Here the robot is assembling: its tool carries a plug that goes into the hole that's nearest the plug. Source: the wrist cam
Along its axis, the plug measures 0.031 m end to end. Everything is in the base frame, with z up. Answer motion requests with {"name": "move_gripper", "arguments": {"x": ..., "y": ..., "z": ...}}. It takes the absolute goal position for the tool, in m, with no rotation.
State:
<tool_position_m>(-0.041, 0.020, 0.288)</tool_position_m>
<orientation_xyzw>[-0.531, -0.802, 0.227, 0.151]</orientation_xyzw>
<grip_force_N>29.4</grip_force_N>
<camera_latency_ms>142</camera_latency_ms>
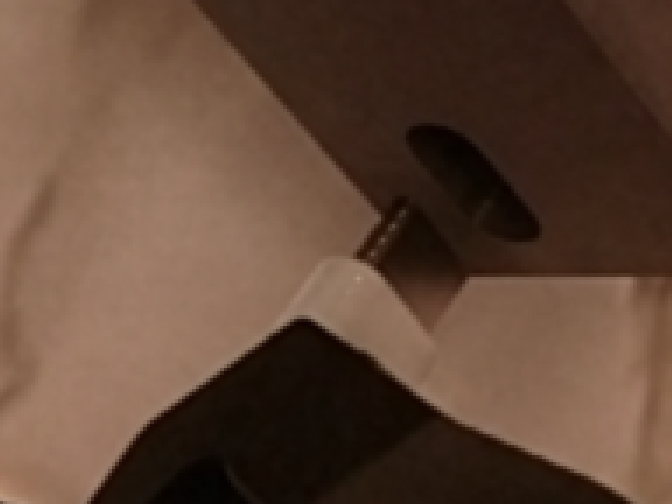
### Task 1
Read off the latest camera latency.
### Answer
142 ms

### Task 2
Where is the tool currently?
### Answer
(-0.041, 0.020, 0.288)

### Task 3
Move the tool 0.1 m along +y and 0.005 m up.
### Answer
{"name": "move_gripper", "arguments": {"x": -0.041, "y": 0.120, "z": 0.293}}
